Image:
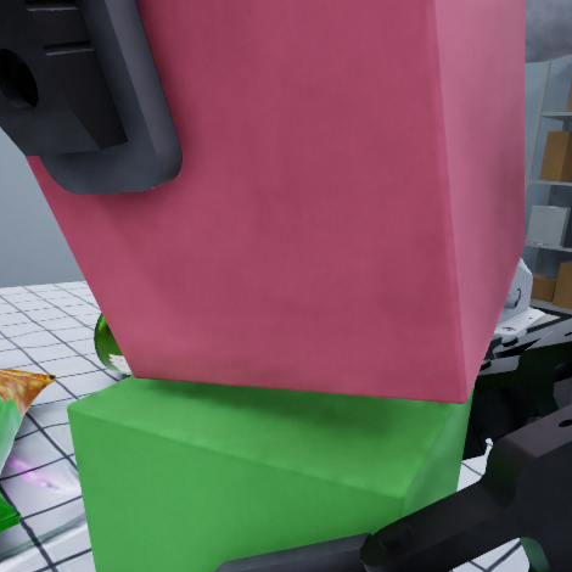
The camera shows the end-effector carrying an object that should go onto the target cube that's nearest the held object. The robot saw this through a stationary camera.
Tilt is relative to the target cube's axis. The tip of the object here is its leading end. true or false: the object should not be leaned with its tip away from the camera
true
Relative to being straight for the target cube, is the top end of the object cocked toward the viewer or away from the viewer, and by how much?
Toward the viewer, 10.1°
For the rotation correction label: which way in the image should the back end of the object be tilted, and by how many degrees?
Right, 14.7°
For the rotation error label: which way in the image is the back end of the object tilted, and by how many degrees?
Left, 14.7°
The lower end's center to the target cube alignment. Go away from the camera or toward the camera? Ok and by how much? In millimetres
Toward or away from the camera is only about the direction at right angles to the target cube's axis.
4.9 mm toward
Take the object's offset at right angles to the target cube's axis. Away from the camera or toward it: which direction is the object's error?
Away from the camera.
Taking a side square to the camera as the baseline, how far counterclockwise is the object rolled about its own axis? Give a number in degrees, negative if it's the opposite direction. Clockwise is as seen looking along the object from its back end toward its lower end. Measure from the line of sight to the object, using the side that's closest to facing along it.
-28.6
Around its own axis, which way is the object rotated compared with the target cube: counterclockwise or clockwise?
clockwise
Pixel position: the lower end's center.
(350, 306)
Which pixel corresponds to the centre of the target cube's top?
(306, 377)
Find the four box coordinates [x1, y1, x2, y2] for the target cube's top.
[60, 320, 479, 496]
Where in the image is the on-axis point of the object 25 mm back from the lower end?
(326, 196)
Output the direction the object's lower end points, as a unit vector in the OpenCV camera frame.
[0.18, 0.82, 0.54]
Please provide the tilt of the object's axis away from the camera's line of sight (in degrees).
66.4
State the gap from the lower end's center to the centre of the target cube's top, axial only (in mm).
16.4
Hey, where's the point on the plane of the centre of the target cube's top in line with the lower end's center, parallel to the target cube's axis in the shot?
(346, 372)
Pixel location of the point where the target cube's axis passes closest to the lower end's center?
(308, 309)
